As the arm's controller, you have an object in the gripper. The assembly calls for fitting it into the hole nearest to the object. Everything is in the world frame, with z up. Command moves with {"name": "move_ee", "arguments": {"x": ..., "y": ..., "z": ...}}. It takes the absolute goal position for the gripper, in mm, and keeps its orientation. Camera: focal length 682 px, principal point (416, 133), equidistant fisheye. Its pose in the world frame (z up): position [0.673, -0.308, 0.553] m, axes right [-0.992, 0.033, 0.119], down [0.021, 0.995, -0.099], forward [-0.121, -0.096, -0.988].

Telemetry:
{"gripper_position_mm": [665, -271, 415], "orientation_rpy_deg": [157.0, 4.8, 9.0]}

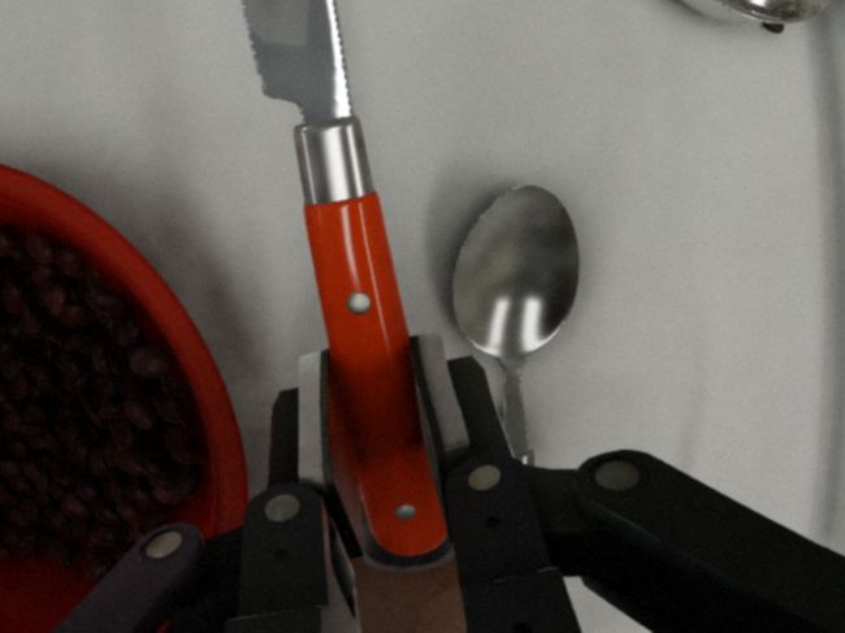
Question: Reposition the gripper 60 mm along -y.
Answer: {"name": "move_ee", "arguments": {"x": 665, "y": -331, "z": 415}}
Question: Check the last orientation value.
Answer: [157.0, 4.8, 9.0]
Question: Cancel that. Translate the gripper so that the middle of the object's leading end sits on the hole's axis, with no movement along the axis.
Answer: {"name": "move_ee", "arguments": {"x": 666, "y": -276, "z": 406}}
